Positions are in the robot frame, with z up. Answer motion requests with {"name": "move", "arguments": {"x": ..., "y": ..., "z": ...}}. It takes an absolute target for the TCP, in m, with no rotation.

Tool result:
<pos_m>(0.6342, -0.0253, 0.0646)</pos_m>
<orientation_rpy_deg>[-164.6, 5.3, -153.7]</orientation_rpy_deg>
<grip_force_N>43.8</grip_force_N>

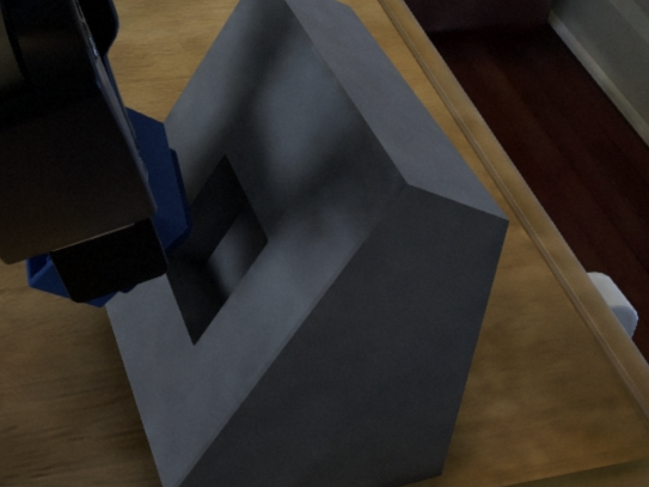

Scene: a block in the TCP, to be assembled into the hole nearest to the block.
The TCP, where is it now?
(0.6342, -0.0253, 0.0646)
